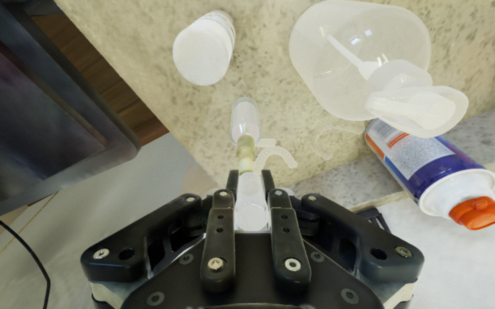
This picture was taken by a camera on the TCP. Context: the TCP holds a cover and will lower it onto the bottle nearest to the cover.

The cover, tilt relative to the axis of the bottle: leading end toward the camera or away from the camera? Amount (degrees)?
away, 25°
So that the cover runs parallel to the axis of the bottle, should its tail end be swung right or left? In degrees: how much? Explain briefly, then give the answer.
Leading end at [249, 183]
50 mm back along its center line: [251, 212]
If it were straight, that would be at [250, 239]
The difference has a component of 0.8 px right
At about 1.61 px/mm, that's 0.8 / 1.61 = 0.5 mm
Its tail end leans asin(0.5 / 50) = 1° that way, so its leading end points left
Final answer: left, 1°
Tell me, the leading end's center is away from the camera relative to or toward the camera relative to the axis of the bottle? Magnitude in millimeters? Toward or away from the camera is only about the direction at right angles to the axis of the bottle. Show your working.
Leading end at [249, 183], bottle at [246, 174]
Gap along the axis ≈ 5.1 mm
Pushed straight on, it lands at [249, 179]
Its miss has a component of 4.8 px away from the camera
Scale that way ≈ 0.88 px/mm
Offset = 4.8 / 0.88 = 5.5 mm
Final answer: away, 5.5 mm
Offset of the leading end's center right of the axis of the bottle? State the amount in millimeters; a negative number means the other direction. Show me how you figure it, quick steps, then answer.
Leading end at [249, 183], bottle at [246, 174]
Gap along the axis ≈ 5.1 mm
Pushed straight on, it lands at [249, 179]
Its miss has a component of 2.8 px right
Scale that way ≈ 1.19 px/mm
Offset = 2.8 / 1.19 = 2.4 mm
Final answer: 2.4
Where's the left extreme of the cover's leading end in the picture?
[236, 184]
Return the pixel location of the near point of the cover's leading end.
[249, 171]
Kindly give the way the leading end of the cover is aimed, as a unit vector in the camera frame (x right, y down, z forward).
[-0.01, -0.21, 0.98]
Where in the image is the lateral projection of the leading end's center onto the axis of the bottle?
[246, 179]
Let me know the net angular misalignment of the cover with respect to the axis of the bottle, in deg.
25°
